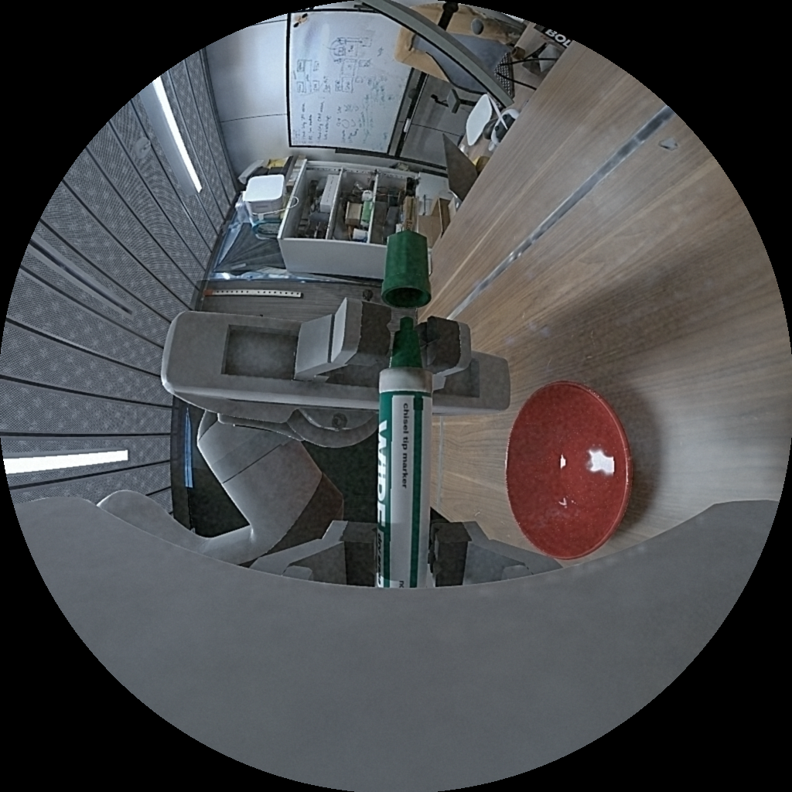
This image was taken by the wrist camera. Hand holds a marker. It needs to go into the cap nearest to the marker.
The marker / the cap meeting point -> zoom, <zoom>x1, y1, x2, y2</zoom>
<zoom>300, 230, 460, 390</zoom>
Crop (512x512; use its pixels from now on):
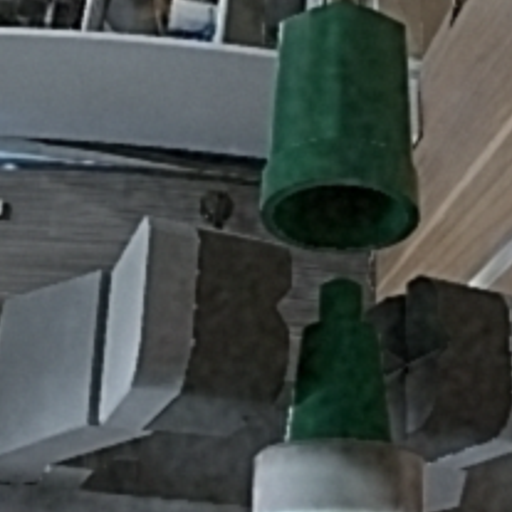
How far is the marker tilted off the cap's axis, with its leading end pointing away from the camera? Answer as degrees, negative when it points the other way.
-1
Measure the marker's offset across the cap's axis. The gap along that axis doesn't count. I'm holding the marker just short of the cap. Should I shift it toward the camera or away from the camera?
I should shift it away from the camera.
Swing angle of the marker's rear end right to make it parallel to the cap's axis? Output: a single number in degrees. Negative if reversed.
-1
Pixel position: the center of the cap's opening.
[340, 218]
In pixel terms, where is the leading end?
[340, 270]
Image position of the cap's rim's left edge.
[272, 217]
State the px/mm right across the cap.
9.1
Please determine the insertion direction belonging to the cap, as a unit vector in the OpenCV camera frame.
[0.03, -0.99, 0.15]
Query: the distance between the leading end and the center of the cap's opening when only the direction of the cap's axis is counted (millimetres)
8 mm
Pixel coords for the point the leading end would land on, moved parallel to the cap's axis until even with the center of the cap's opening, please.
[341, 208]
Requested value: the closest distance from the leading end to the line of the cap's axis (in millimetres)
2 mm
